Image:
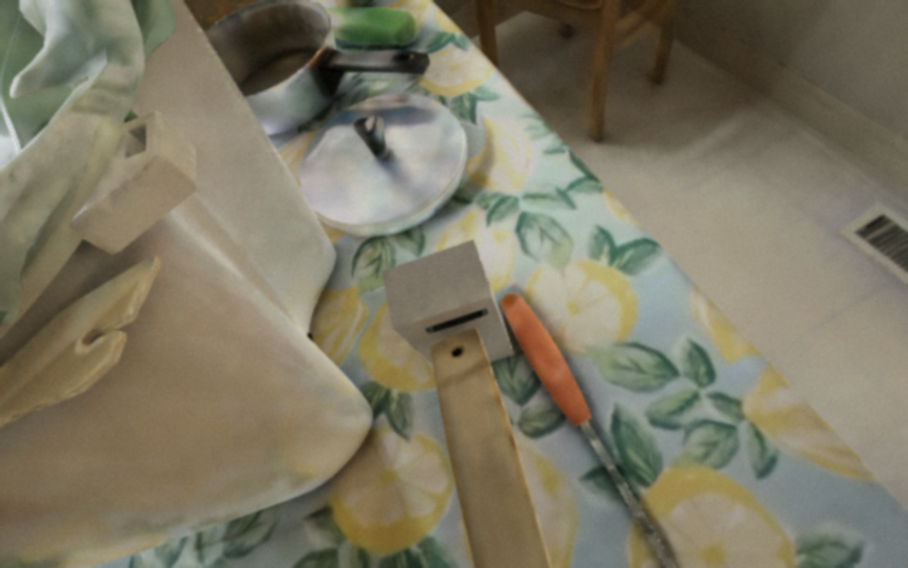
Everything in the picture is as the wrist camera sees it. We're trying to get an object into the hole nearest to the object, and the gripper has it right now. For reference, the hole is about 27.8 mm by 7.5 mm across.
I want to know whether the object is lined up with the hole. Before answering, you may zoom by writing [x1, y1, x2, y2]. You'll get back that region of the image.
[310, 230, 560, 480]
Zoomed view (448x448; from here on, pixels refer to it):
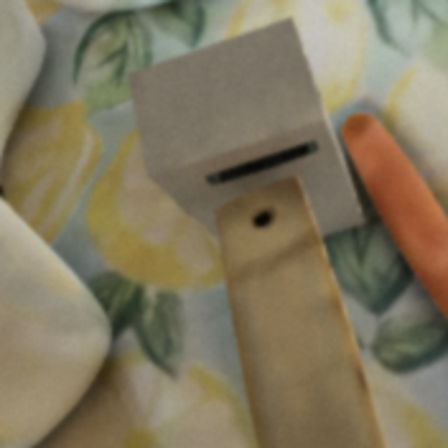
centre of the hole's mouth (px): x=262, y=164
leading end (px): x=257, y=195
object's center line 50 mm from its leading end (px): x=294, y=336
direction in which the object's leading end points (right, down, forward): [-0.18, -0.55, 0.81]
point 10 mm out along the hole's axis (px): x=271, y=196
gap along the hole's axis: 6 mm
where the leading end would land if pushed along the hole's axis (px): x=251, y=176
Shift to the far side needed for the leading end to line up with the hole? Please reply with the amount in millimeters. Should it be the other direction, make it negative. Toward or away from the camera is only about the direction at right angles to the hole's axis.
-7
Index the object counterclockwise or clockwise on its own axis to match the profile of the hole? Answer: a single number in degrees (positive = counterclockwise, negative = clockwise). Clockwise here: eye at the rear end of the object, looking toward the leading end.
-2
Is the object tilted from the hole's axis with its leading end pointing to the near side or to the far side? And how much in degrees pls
far side, 26°
